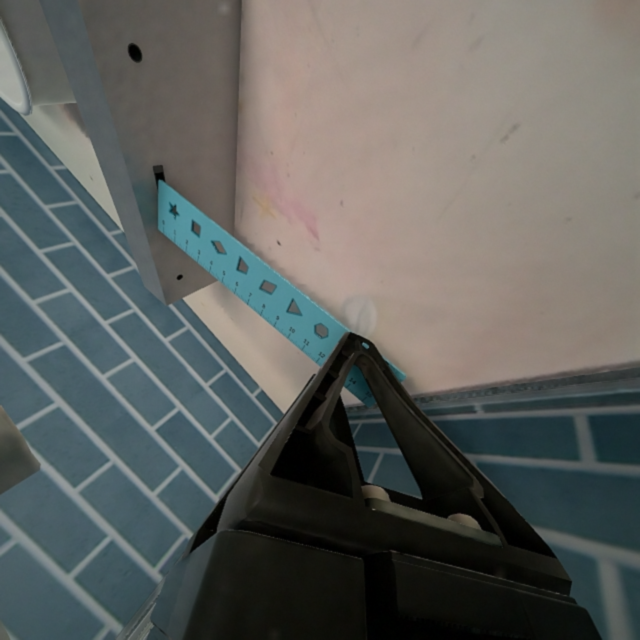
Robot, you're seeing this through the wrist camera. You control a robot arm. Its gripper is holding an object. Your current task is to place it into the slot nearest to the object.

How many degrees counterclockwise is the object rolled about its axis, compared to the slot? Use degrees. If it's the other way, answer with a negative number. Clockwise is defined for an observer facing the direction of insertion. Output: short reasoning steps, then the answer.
Across its leading end, its midline runs from [159, 229] to [159, 179]
Matched to the slot, that would run from [164, 228] to [154, 179]
So it's rolled about 12° clockwise
=> -12

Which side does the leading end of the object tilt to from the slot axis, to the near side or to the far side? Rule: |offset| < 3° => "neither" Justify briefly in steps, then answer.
If it were straight, the object would be seen about 40° from end-on
It's seen about 41° from end-on
Its tail end leans 41 - 40 = 1° to the far side, so its leading end points to the near side
=> neither

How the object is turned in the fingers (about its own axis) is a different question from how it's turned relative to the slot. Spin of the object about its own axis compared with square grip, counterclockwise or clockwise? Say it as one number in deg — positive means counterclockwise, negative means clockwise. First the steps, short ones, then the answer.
Across its leading end, its midline runs from [159, 229] to [159, 179]
Square in the fingers, that would run from [158, 229] to [160, 179]
So it's rolled about 2° counterclockwise
=> 2

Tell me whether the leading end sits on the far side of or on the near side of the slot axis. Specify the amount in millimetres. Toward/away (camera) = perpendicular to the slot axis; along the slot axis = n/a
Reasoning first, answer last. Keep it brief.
Leading end at [159, 205], slot at [164, 202]
Gap along the axis ≈ 1.5 mm
Pushed straight in, it lands at [157, 204]
Its miss has a component of 3.8 px to the near side
Scale that way ≈ 1.73 px/mm
Offset = 3.8 / 1.73 = 2.2 mm
=> Near side, 2.2 mm

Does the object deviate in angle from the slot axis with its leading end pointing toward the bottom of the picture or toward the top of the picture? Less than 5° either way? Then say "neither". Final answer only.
neither

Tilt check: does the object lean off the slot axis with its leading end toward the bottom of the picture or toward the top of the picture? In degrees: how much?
Up, 1°

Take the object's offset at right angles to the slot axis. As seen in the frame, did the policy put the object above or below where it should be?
Below
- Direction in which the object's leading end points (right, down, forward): [-0.77, -0.62, 0.15]
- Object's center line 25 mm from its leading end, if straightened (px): [189, 229]
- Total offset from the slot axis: 4.2 mm
